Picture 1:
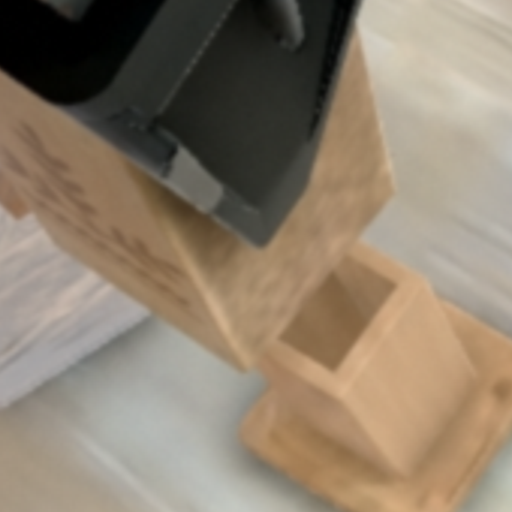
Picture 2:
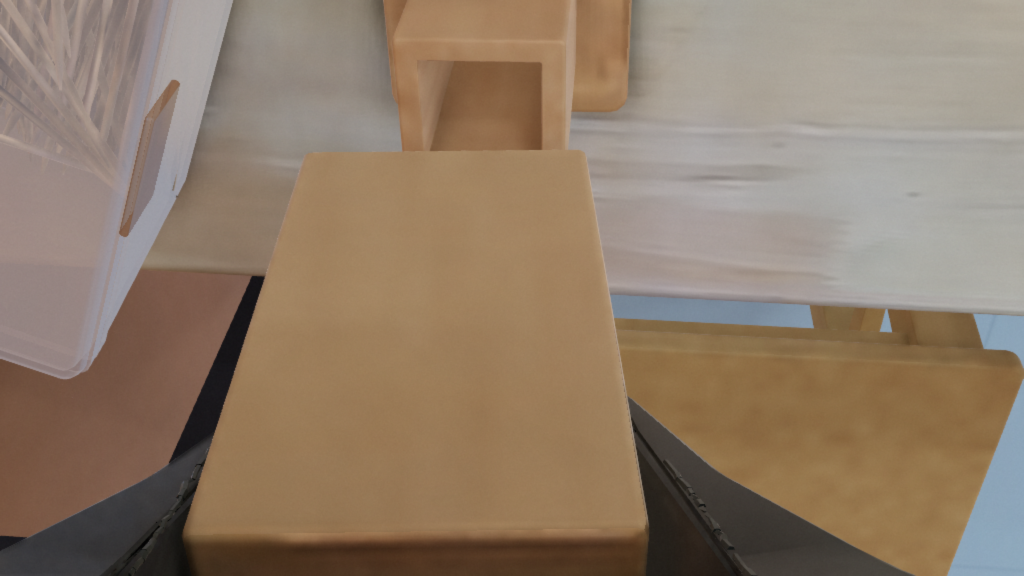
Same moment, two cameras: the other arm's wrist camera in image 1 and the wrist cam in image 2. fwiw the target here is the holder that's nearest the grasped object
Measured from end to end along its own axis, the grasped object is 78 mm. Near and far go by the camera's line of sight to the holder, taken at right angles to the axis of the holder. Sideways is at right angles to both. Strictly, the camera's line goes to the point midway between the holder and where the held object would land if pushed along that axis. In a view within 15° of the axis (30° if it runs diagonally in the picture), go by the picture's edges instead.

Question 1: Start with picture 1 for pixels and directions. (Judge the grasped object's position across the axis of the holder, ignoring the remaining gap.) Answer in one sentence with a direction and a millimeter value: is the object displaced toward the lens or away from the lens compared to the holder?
It is displaced 1 mm toward the lens.

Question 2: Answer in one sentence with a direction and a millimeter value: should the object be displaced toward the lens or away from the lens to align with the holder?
It should be displaced 1 mm away from the lens.

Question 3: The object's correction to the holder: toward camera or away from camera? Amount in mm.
Away from camera, 1 mm.

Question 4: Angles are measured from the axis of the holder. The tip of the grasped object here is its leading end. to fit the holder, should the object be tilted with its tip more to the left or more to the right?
right

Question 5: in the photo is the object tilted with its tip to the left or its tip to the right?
left

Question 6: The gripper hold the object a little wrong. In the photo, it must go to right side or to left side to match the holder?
Right side

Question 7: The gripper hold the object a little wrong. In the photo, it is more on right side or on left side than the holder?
Left side

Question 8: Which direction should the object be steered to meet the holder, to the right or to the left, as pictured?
It should be steered to the right.
